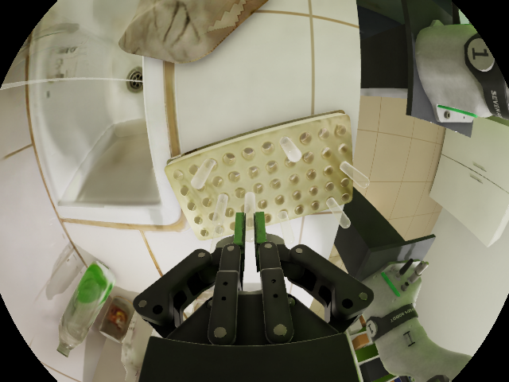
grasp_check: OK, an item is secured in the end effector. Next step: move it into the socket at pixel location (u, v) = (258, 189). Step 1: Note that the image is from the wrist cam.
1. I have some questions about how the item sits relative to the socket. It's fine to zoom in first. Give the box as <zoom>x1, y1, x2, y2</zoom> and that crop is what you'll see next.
<zoom>200, 140, 300, 240</zoom>
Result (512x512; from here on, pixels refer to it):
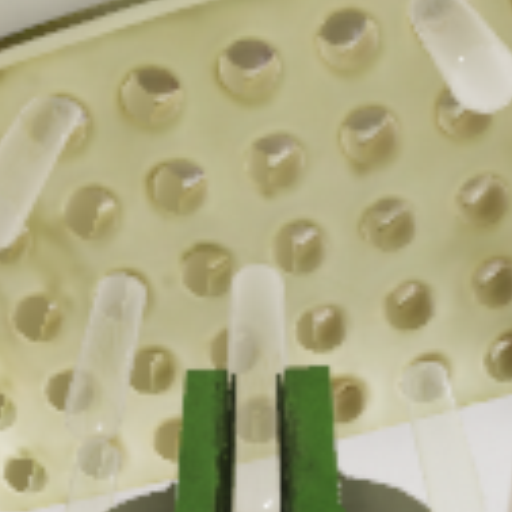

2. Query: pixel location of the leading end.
[257, 287]

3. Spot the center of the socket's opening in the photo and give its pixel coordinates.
[299, 250]

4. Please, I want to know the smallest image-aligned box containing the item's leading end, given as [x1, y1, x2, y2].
[231, 263, 283, 311]

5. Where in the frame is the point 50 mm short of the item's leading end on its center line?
[258, 424]

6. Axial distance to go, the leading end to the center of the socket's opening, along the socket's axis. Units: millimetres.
11.4 mm

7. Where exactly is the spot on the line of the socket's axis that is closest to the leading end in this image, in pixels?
[301, 273]

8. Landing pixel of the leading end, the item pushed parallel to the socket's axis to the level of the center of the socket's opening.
[257, 263]

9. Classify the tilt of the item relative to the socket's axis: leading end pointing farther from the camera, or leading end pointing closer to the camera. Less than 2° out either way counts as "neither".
neither

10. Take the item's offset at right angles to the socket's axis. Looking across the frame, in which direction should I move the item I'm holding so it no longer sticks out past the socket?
To the right.

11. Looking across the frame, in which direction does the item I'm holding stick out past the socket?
To the left.

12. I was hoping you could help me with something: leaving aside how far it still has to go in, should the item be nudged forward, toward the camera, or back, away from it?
forward

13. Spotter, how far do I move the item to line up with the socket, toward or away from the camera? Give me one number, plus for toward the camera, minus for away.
+2.7 mm
